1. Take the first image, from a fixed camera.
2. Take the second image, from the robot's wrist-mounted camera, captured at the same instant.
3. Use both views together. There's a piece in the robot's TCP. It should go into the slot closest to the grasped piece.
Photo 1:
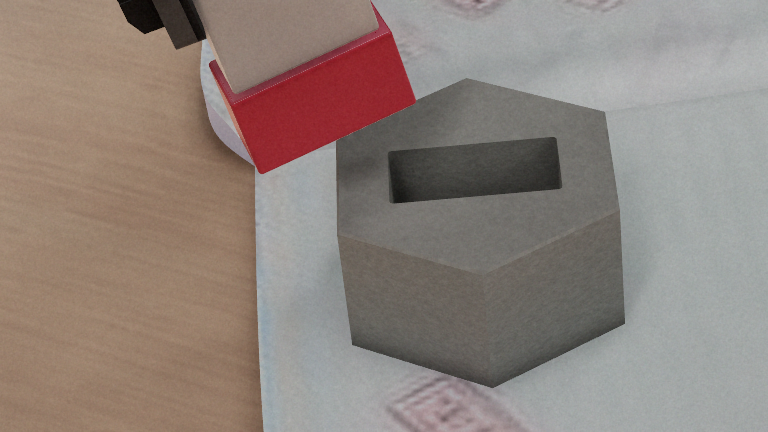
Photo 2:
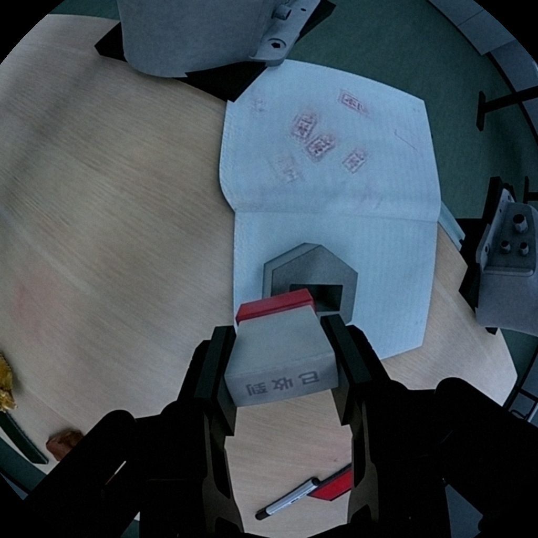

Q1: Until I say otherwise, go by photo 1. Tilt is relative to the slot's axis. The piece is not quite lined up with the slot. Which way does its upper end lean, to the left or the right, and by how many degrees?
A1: To the left, 11°
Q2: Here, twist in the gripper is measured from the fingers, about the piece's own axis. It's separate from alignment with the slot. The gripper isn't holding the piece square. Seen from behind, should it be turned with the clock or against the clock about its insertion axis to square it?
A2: It should be turned with the clock.
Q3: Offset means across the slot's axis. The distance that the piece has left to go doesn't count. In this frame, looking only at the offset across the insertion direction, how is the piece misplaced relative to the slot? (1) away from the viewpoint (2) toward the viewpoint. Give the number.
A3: 2
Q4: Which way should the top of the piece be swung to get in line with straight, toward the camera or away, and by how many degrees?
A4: Away from the camera, 2°
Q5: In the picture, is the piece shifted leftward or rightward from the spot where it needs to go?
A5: It's shifted leftward.
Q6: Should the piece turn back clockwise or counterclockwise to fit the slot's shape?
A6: clockwise
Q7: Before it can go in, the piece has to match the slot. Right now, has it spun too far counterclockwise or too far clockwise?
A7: counterclockwise
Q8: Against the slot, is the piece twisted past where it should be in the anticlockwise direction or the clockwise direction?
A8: anticlockwise
